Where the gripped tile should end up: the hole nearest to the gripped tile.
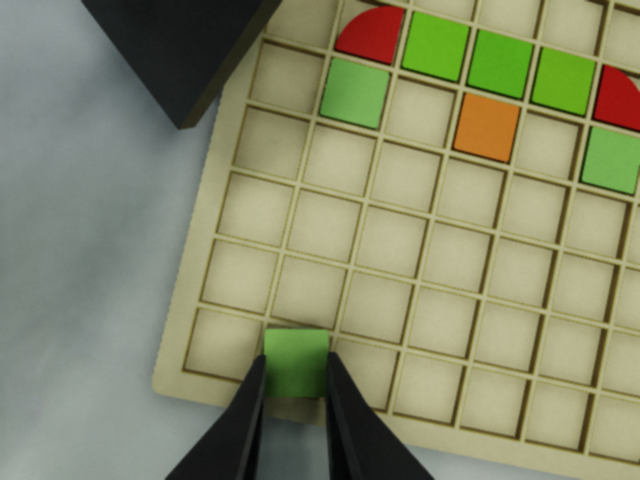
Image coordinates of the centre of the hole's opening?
[293, 361]
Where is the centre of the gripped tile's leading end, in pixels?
[296, 361]
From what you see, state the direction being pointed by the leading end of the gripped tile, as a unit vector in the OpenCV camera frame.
[-0.02, 0.19, 0.98]
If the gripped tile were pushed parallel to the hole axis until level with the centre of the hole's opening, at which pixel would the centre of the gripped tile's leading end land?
[296, 356]
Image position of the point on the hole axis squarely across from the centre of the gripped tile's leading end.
[293, 366]
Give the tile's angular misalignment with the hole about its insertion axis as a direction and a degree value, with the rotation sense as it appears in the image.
anticlockwise 11.8 deg
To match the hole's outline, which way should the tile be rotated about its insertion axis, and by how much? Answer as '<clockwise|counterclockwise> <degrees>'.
clockwise 11.8
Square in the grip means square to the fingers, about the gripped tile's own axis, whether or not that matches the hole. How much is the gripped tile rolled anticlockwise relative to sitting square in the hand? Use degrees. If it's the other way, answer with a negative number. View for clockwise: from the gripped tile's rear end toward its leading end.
0.7
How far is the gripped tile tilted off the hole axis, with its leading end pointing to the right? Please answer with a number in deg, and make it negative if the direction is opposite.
2.9
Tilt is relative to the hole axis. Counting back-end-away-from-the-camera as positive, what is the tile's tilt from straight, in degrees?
-9.7 degrees
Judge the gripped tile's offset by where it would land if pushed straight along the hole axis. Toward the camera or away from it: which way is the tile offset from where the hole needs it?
Toward
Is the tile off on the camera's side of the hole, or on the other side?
the camera's side
